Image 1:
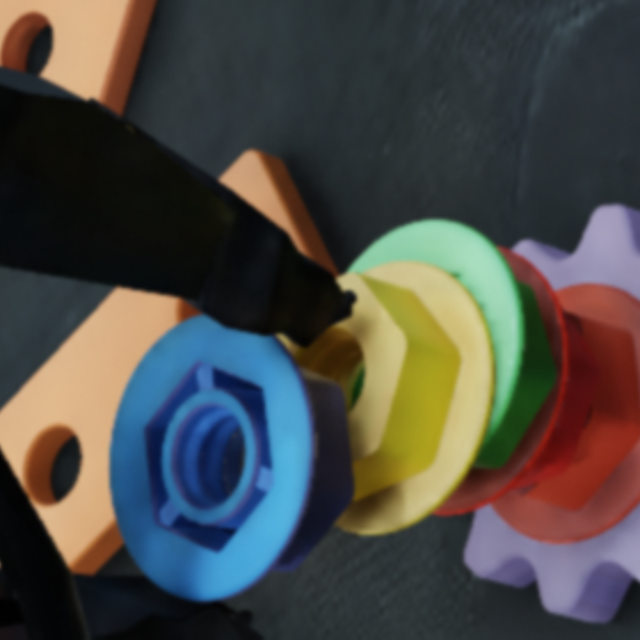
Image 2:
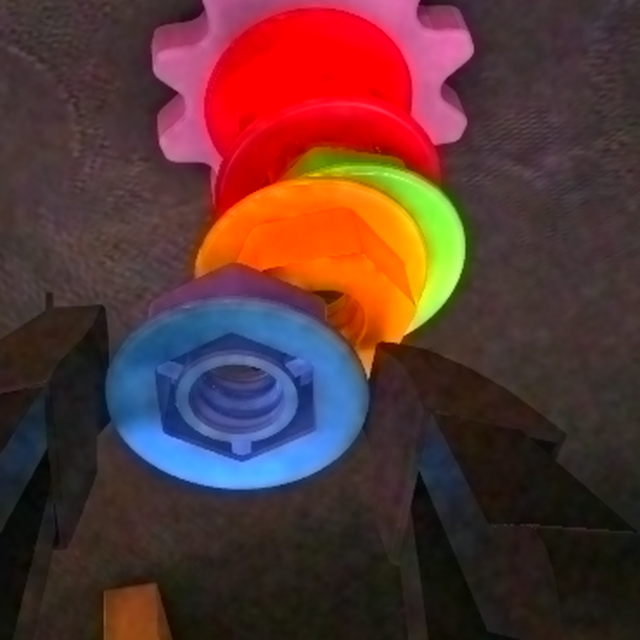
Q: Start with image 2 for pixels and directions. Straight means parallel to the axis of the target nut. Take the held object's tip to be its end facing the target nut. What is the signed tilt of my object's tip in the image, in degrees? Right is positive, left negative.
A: 7°
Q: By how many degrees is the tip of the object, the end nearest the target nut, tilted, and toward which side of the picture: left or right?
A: 7° to the right
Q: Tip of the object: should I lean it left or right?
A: Left.
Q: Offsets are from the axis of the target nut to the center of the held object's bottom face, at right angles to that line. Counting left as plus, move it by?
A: -11.4 mm
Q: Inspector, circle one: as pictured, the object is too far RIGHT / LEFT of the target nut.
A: Left
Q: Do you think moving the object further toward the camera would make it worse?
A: Yes
